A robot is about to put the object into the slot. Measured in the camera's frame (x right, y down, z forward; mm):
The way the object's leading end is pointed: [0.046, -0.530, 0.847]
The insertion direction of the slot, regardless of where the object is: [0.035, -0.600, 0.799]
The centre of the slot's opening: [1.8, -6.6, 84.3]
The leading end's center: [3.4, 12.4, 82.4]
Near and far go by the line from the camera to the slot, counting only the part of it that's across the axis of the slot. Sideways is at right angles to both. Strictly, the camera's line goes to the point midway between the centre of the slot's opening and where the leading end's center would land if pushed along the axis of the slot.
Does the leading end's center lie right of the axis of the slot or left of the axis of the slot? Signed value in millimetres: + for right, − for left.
1.9
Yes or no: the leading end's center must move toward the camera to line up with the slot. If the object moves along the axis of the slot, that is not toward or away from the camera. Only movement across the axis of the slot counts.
yes
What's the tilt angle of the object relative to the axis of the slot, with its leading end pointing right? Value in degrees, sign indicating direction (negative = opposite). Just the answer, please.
0.6
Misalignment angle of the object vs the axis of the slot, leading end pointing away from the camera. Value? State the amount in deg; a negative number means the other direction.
4.9
